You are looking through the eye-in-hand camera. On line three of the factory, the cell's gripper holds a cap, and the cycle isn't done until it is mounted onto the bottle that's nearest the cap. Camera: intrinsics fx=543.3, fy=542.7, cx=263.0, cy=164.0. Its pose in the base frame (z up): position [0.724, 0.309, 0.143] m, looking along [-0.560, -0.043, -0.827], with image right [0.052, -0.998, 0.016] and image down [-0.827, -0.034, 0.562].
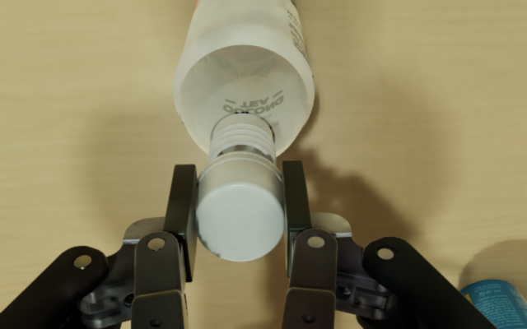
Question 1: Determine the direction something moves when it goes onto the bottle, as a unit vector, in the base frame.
[0.00, 0.00, -1.00]

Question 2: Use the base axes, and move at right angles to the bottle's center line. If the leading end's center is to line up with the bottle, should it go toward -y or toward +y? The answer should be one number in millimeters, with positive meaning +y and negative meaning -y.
0.0

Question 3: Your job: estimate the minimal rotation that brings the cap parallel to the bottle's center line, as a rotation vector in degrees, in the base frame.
[0, -11, 0]

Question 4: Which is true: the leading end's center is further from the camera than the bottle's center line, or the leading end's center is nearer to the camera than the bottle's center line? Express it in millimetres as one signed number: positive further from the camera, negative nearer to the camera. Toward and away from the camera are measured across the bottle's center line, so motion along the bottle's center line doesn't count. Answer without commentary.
0.1

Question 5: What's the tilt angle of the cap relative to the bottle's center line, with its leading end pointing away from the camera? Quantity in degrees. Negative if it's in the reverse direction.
11.4

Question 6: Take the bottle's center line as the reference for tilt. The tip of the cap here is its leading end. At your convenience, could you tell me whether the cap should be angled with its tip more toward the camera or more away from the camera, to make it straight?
Toward

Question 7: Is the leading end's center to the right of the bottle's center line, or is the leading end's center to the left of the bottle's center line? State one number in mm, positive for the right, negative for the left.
0.0
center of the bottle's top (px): (241,168)
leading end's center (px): (240,192)
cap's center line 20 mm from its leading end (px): (239,219)
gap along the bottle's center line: 15.2 mm
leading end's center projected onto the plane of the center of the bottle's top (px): (241,168)
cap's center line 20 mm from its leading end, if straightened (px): (239,229)
